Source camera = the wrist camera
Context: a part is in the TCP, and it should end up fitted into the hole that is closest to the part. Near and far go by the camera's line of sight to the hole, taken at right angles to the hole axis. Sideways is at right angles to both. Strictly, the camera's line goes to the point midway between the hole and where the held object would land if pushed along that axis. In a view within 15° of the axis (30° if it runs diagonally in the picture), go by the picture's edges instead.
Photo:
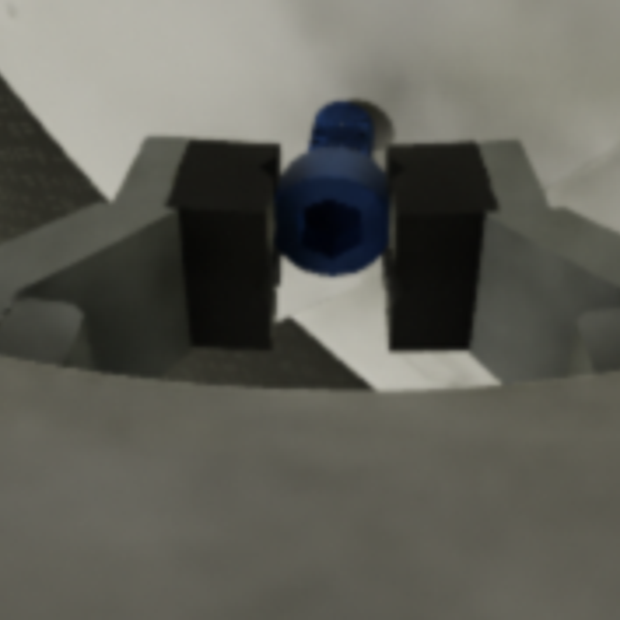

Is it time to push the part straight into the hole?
Not yet. Tilt the part's rear end 13° left and 28° farther from the camera, pivoting on its leading end. Move the part 2.2 mm right and 3.1 mm farther from the camera. Then push it straight in.

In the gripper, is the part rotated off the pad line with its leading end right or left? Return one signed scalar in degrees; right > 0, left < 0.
+3

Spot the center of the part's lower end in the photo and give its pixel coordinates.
(343, 126)

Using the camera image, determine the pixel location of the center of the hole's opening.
(365, 126)

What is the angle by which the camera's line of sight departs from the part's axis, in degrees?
23°

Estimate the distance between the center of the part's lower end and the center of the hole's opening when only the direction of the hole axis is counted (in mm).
5.4 mm

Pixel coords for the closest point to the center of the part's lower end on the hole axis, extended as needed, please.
(346, 148)

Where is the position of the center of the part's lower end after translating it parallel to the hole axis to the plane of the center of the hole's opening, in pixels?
(362, 105)

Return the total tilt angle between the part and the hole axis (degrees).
31°
